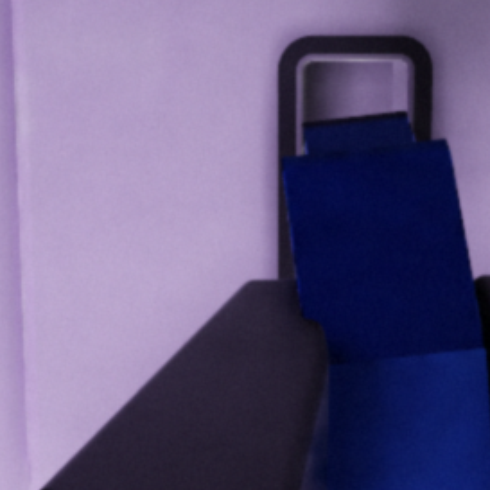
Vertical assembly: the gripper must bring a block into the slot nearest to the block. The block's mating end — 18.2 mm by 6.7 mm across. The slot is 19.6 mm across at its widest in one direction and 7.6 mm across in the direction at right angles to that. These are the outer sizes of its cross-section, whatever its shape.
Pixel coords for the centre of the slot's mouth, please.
(354, 193)

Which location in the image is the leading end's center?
(366, 247)

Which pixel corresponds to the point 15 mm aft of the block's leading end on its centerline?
(387, 349)

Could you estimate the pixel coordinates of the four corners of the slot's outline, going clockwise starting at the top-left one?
(303, 60), (408, 60), (403, 320), (302, 321)

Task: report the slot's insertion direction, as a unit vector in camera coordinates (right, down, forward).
[-0.02, -0.24, 0.97]

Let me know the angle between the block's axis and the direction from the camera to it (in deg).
24

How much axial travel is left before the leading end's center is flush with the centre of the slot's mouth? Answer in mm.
Can't tell exactly when looking along the axis: roughly 13 to 28 mm. A side view would help.

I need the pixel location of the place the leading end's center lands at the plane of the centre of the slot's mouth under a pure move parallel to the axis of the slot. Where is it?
(350, 198)

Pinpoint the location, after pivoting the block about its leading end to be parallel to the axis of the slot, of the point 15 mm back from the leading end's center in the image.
(387, 308)

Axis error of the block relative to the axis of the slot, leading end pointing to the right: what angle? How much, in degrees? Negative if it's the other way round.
0

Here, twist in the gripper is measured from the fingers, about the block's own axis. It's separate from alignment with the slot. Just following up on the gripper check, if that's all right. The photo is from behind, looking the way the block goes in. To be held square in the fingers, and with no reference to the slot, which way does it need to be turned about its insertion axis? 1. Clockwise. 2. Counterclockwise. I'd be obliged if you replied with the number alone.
1

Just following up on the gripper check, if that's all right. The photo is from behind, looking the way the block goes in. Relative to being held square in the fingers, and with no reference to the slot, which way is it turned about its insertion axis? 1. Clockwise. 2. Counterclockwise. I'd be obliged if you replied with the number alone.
2

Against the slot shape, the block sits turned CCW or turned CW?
CCW

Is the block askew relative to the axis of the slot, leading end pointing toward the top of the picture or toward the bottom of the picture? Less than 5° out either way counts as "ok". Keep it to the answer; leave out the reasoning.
up

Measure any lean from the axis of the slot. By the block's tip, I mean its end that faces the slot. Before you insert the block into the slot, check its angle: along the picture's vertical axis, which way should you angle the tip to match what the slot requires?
Down

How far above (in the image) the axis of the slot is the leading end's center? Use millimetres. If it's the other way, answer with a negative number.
-0.4

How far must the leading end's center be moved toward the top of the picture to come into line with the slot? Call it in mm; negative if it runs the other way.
+0.4
